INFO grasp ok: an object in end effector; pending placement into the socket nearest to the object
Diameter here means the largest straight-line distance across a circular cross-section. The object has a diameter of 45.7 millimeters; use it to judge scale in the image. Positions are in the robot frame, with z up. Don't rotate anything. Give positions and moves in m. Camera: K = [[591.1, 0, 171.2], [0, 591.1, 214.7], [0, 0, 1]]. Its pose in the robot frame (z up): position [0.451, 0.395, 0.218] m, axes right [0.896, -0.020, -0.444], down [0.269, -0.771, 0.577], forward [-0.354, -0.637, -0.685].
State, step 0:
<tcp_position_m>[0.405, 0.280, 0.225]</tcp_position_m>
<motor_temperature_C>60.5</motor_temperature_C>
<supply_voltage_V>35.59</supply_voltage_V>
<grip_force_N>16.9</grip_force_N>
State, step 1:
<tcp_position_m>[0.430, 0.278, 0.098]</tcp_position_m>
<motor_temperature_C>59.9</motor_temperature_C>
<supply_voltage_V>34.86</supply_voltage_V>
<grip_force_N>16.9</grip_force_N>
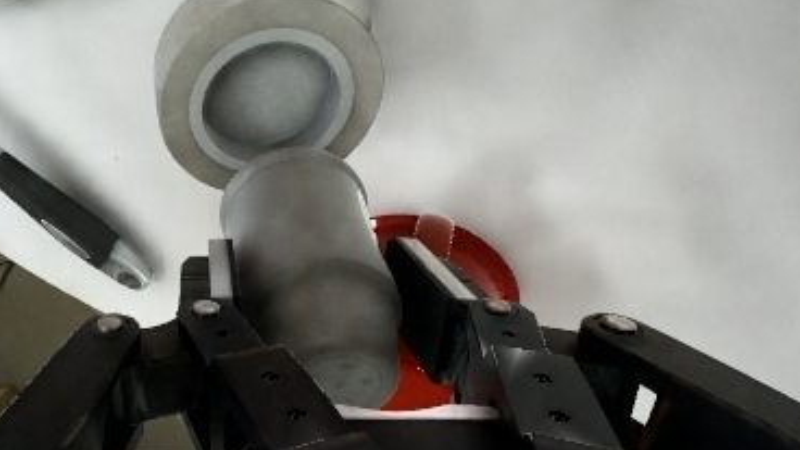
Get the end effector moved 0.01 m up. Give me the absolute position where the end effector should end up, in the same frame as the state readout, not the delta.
[0.430, 0.278, 0.108]
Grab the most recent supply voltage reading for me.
34.86 V
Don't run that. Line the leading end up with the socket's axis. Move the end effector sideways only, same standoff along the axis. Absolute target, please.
[0.428, 0.298, 0.099]
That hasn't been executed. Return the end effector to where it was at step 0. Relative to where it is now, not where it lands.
[-0.025, 0.002, 0.127]
